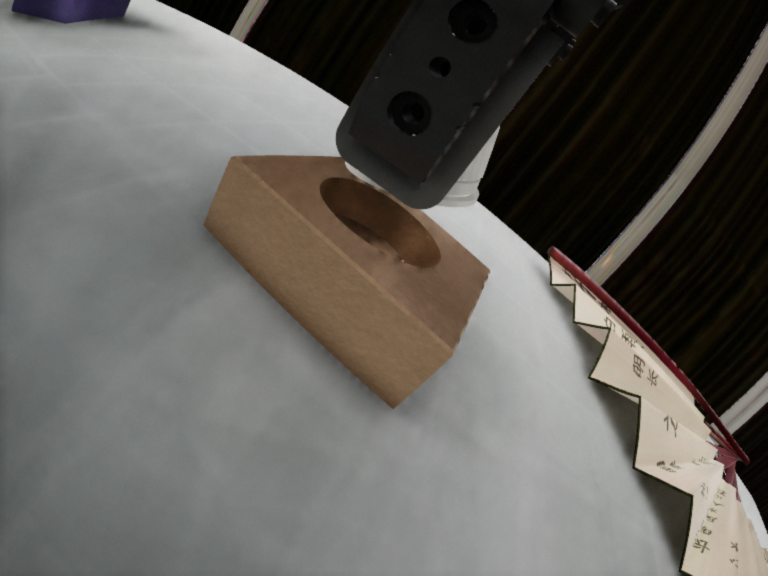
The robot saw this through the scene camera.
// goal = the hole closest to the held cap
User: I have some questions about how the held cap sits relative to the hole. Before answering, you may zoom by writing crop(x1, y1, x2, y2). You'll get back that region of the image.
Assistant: crop(270, 70, 520, 320)
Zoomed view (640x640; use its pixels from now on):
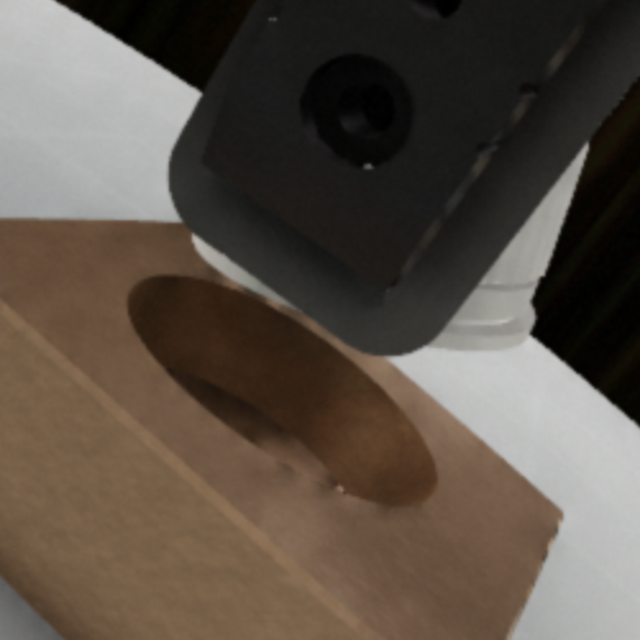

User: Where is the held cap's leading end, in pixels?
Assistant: (363,271)

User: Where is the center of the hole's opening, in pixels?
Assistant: (289,378)

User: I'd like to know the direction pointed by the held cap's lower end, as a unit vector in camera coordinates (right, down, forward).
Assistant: [-0.25, 0.79, 0.57]

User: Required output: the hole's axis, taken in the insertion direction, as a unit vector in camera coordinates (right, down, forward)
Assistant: [-0.55, 0.69, 0.47]

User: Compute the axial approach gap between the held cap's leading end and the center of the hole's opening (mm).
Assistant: 12.2

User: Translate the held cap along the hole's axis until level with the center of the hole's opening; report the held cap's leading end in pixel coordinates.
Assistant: (288,375)

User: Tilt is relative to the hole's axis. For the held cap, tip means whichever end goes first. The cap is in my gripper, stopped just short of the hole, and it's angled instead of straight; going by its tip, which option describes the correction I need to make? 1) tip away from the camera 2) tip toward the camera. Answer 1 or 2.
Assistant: 2

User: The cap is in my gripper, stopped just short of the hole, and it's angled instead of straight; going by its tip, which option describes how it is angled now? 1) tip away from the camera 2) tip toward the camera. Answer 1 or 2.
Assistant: 1

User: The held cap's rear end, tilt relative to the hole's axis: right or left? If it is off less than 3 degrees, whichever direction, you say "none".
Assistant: left
